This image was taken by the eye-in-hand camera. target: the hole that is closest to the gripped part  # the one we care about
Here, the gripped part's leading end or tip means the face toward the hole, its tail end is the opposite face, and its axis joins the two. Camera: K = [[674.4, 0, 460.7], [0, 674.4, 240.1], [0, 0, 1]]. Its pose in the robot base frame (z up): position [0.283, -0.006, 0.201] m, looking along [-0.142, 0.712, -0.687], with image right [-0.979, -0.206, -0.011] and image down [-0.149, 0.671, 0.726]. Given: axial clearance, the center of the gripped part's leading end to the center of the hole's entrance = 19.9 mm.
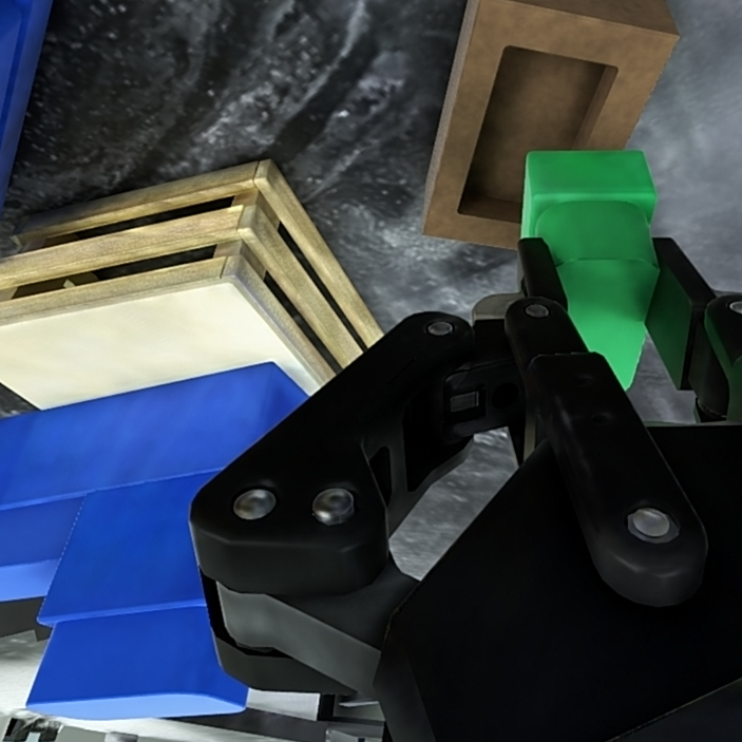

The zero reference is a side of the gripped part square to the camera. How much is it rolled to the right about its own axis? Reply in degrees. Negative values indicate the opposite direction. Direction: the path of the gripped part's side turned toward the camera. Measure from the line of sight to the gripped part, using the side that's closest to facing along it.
+12.5
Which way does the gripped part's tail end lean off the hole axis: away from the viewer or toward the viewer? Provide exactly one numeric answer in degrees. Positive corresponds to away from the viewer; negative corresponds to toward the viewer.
-1.3
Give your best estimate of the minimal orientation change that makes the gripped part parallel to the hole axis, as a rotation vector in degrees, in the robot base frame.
[-1, 0, 0]
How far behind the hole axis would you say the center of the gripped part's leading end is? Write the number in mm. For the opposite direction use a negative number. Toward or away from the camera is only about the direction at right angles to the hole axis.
+19.1
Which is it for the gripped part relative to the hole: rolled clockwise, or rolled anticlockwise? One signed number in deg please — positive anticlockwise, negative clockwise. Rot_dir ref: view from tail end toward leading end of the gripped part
+12.6
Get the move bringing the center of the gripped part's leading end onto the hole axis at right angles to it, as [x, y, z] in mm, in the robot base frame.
[16.3, -13.9, 0.0]
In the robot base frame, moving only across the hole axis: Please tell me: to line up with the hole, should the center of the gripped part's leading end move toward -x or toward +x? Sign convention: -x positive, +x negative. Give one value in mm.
-16.3
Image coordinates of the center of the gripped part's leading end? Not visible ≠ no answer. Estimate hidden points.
(573, 234)
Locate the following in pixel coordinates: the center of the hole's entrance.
(530, 147)
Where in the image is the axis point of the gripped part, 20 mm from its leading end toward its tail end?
(581, 284)
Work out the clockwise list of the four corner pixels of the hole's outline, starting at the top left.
(504, 44), (620, 67), (549, 228), (456, 213)
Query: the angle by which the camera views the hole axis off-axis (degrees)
39.0
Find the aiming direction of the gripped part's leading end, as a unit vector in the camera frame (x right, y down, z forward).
[0.00, -0.71, 0.71]
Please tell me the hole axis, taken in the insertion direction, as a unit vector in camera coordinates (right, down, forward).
[0.01, -0.73, 0.69]
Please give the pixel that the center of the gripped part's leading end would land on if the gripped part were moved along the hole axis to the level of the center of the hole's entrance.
(567, 189)
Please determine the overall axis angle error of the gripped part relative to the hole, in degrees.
1.5
